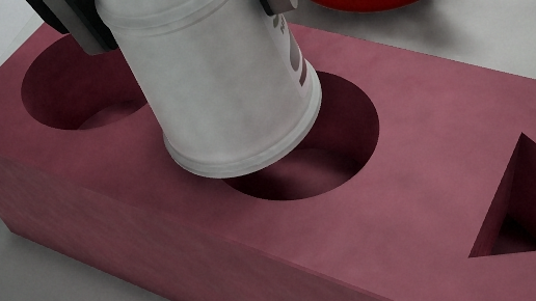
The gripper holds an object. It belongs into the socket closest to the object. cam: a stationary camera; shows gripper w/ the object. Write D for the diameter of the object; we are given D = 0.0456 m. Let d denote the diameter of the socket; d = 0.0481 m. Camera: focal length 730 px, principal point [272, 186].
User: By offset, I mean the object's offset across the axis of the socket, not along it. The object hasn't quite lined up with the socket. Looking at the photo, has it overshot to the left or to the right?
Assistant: It has overshot to the left.

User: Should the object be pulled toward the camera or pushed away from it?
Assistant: pulled

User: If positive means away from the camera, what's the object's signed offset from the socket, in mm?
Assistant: +6 mm

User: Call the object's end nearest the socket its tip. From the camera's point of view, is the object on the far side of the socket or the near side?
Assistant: The far side

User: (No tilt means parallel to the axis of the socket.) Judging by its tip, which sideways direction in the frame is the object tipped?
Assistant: Right
